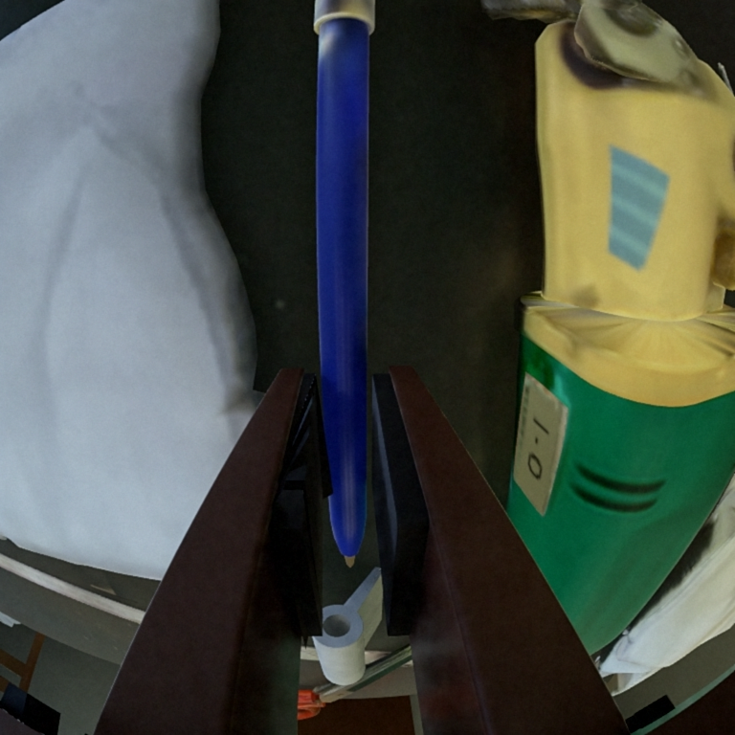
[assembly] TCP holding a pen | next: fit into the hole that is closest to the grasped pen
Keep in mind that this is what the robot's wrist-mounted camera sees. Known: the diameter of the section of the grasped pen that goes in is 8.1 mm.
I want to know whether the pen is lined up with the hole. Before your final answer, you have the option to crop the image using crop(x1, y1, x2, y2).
crop(270, 450, 480, 660)
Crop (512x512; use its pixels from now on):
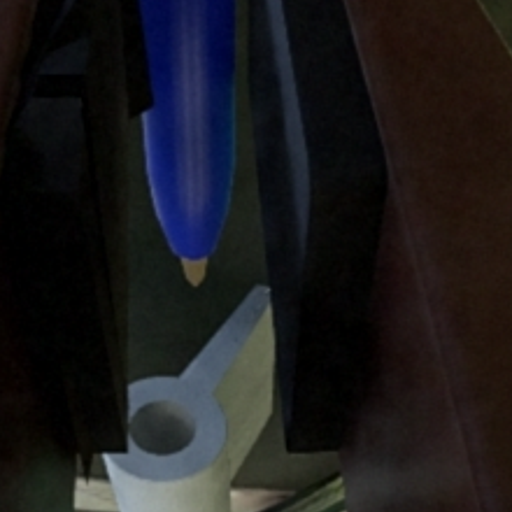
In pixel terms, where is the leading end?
(195,286)
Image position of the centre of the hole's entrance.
(162,427)
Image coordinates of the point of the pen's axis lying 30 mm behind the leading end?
(187,84)
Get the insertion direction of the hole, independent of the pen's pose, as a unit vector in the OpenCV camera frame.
[0.01, 0.93, 0.38]
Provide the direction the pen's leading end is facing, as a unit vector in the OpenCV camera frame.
[0.00, 0.93, 0.38]
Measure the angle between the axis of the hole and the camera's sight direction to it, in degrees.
28 degrees
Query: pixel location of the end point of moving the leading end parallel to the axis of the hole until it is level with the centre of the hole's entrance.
(205,416)
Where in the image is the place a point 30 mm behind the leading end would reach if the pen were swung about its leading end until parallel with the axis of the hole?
(182,84)
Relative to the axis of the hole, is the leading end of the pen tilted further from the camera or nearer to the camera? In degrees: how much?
0 degrees
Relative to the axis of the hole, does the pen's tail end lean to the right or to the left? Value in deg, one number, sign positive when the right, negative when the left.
1
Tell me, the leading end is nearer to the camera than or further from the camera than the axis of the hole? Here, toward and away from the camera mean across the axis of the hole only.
Further
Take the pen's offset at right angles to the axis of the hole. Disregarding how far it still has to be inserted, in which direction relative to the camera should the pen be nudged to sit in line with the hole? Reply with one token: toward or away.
toward
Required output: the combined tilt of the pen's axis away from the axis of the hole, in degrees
1 degree
